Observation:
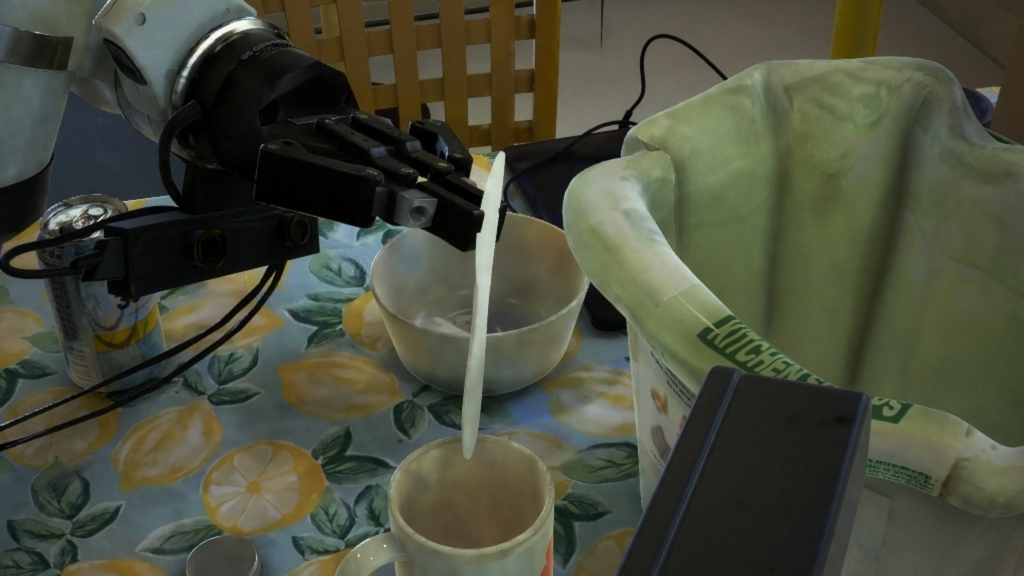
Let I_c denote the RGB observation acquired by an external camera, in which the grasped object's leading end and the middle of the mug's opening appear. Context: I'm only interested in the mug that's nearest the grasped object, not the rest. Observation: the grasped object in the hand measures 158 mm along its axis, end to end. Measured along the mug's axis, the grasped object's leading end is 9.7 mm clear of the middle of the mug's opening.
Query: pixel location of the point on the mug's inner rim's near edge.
(473, 548)

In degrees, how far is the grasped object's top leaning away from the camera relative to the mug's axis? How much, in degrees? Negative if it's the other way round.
+17

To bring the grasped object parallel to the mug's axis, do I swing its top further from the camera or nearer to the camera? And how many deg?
nearer, 17°

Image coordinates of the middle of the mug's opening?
(471, 491)

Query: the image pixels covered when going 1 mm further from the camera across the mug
1.4

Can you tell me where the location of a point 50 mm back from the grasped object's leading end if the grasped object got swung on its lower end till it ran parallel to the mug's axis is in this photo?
(464, 382)

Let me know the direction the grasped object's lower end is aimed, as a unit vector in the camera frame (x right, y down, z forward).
[-0.09, 0.94, 0.32]

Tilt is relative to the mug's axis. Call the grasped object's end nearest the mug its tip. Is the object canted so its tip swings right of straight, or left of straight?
Left

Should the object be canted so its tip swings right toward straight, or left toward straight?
Right

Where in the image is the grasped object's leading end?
(467, 459)

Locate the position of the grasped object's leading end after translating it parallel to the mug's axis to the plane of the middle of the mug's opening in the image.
(468, 473)

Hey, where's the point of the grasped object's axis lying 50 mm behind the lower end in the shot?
(476, 367)

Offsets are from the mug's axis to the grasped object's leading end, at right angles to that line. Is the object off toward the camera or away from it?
away

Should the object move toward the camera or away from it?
toward
